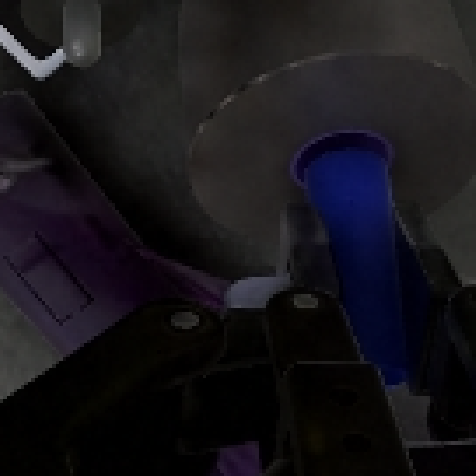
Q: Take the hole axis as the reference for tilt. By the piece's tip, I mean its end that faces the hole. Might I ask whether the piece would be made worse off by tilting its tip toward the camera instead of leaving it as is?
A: Yes
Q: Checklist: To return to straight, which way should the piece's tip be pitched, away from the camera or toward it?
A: The tip should be pitched 4° away from the camera.
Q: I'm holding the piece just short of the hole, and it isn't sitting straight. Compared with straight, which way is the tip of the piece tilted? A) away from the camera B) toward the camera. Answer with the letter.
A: B
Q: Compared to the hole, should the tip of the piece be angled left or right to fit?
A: Left.
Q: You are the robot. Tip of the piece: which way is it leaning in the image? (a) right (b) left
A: a
